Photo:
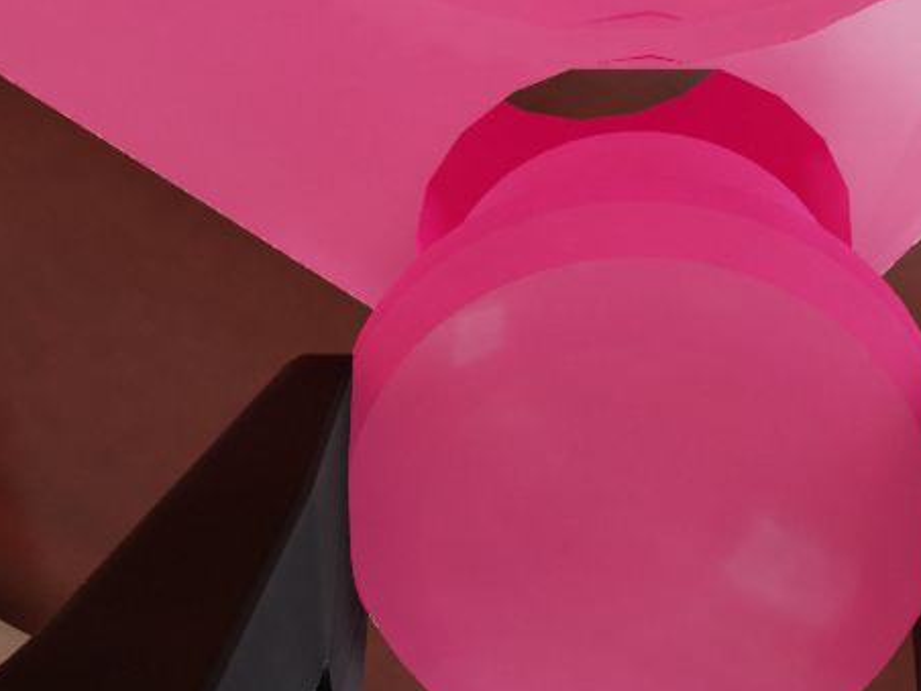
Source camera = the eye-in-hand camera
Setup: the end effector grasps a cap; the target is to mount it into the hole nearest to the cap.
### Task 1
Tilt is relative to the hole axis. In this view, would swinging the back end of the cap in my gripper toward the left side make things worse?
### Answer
Yes
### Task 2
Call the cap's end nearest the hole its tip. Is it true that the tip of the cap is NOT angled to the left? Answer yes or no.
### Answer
yes
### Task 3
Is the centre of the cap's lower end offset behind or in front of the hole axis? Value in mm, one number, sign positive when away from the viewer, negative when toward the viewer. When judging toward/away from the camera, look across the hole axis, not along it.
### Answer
1.7
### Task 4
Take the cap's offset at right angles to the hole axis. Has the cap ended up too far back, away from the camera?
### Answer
Yes
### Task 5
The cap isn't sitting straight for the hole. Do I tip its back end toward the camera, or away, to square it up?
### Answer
Away
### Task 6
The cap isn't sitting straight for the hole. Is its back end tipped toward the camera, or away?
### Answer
Toward
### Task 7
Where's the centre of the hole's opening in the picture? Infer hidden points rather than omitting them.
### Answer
[634, 240]
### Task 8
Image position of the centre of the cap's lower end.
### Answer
[640, 320]
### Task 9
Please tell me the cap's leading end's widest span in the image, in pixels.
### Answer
412
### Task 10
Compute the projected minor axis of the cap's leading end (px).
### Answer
368
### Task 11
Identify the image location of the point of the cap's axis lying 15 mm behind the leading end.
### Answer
[640, 467]
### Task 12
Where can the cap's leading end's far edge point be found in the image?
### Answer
[666, 499]
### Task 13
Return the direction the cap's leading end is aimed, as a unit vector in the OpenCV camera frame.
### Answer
[0.05, -0.31, 0.95]
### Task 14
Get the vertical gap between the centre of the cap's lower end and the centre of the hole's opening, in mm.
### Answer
5.0
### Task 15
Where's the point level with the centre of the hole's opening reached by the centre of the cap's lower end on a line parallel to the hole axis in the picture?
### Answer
[631, 266]
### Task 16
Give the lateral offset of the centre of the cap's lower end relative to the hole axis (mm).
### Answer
1.7
